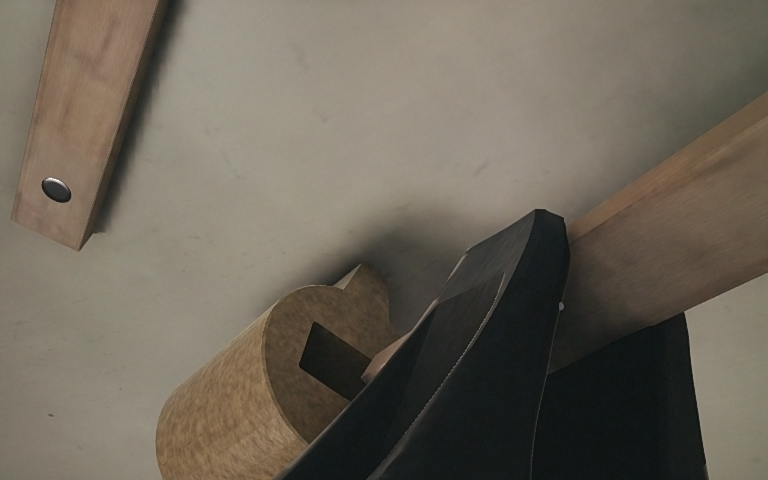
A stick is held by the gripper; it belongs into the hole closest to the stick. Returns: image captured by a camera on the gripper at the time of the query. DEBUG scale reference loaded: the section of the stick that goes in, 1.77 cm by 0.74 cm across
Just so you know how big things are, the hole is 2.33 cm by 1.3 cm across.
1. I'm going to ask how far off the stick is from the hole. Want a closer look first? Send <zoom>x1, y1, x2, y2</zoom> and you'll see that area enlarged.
<zoom>200, 170, 510, 480</zoom>
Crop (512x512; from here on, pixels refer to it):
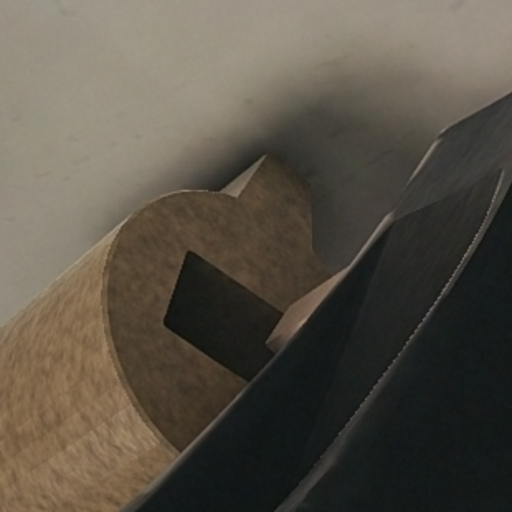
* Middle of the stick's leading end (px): (327, 369)
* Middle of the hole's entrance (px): (247, 333)
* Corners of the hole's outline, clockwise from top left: (187, 248), (323, 340), (307, 421), (161, 326)
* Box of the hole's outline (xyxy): [161, 248, 323, 421]
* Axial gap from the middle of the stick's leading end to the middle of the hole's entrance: 4.6 mm
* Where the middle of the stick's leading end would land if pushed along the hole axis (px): (305, 383)
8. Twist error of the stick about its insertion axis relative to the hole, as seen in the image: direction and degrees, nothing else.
clockwise 13.3°
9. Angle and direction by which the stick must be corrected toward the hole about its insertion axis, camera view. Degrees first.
13.3° counterclockwise
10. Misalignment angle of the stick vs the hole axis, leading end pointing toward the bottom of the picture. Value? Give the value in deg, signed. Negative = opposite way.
-0.3
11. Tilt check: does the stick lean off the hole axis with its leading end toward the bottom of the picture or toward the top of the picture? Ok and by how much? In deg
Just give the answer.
0.3° up
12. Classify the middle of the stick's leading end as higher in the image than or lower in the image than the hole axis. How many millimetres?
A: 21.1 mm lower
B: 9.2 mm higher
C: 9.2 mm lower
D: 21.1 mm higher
C
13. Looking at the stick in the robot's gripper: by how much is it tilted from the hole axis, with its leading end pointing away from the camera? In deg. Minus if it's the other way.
12.0
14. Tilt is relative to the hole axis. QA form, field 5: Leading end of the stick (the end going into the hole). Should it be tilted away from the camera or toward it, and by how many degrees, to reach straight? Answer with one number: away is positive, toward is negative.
-12.0°
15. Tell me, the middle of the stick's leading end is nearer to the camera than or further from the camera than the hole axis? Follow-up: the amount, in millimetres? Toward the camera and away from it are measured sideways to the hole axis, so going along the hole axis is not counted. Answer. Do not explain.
4.4 mm further
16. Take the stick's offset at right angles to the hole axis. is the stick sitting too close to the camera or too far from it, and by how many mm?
too far from the camera, 4.4 mm
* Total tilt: 12.0°
